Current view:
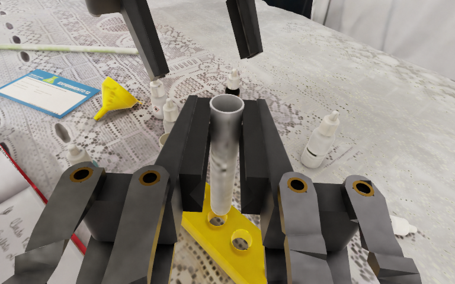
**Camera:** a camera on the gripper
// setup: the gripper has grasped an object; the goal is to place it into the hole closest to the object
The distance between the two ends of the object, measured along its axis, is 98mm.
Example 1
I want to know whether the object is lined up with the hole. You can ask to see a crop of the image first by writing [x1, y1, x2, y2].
[160, 150, 270, 260]
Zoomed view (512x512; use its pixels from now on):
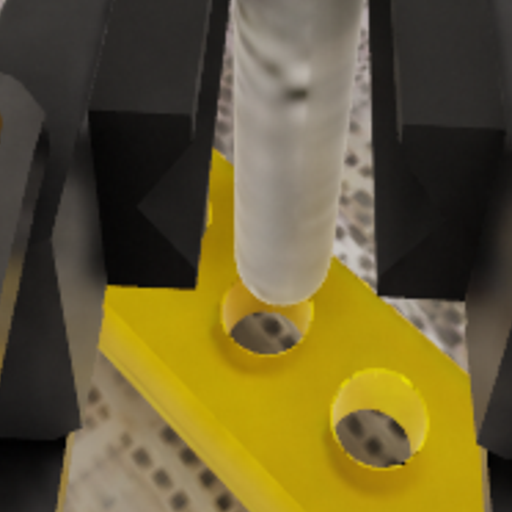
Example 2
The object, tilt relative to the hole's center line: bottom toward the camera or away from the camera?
Toward
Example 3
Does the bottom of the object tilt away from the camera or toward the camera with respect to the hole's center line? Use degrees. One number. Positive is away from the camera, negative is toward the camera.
-3.8
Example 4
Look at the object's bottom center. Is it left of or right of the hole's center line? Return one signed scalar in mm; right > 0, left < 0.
+2.1
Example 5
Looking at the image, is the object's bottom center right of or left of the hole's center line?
Right
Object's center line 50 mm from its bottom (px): (294, 78)
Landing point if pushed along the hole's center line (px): (278, 324)
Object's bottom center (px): (282, 273)
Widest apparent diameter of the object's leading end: 79 px
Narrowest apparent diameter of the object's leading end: 71 px
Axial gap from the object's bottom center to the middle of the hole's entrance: 19.7 mm
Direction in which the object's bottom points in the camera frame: [-0.05, 0.72, 0.69]
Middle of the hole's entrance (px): (267, 310)
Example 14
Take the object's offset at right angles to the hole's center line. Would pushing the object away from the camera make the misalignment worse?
No
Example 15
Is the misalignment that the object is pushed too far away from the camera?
No
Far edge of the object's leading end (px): (284, 238)
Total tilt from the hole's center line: 3.8°
